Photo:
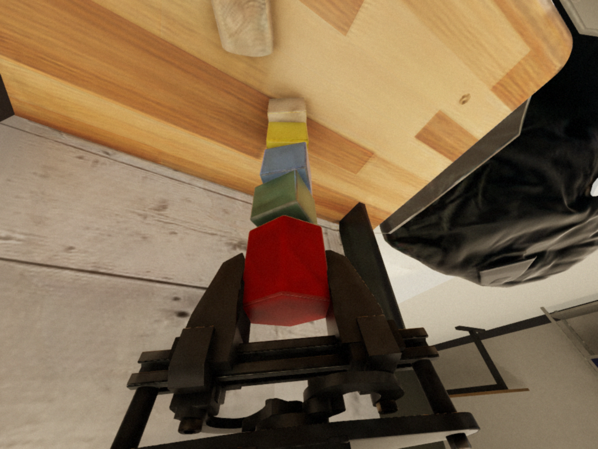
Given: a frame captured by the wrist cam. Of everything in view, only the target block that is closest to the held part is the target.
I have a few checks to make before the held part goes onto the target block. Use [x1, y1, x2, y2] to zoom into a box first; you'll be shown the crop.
[220, 190, 380, 350]
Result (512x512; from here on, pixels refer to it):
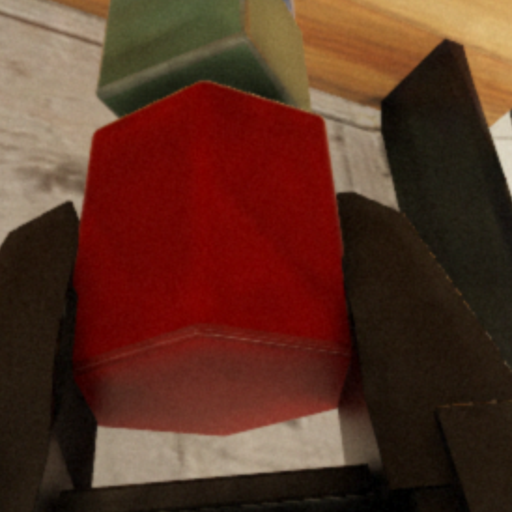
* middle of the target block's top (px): (209, 117)
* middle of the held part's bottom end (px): (213, 160)
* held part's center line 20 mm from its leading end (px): (218, 265)
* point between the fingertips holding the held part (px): (210, 247)
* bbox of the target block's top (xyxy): [91, 33, 317, 183]
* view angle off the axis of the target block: 49°
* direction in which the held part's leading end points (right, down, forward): [-0.07, -0.76, 0.65]
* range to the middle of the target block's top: 12.1 cm
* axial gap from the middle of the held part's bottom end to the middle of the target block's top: 7 mm
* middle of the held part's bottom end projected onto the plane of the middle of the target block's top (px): (212, 127)
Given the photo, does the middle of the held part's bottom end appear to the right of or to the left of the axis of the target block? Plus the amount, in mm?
0 mm
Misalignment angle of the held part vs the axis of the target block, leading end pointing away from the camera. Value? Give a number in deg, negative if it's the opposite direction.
-1
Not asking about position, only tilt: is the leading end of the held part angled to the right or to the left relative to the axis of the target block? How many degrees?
0°
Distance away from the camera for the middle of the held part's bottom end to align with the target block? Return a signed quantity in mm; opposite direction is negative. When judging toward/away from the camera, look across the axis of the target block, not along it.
-3
